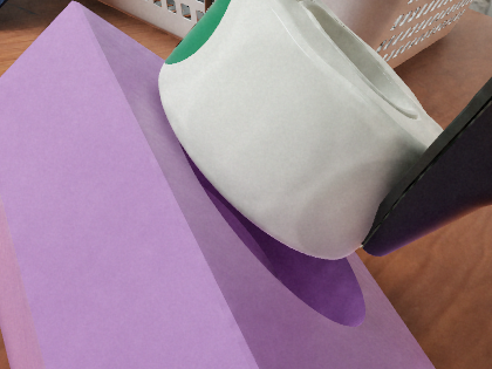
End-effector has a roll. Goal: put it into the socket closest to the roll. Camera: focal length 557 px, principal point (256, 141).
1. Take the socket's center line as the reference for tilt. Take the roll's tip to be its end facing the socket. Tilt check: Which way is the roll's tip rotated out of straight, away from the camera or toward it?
The tip is rotated 9° away from the camera.

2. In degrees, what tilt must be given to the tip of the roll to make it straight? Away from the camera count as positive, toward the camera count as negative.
-9°

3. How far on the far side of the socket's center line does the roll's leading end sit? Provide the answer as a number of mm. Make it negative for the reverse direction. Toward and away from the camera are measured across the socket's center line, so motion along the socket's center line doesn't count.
3.5

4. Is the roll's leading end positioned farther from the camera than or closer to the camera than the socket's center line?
Farther

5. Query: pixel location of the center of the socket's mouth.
(274, 205)

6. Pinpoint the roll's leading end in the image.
(261, 153)

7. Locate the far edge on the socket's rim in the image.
(293, 183)

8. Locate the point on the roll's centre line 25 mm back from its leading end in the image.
(349, 68)

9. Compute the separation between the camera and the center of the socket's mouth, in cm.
11.3 cm

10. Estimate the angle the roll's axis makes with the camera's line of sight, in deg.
68°

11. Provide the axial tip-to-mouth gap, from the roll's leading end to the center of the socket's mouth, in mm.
4.4 mm

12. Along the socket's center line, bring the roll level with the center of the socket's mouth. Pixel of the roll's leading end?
(246, 166)
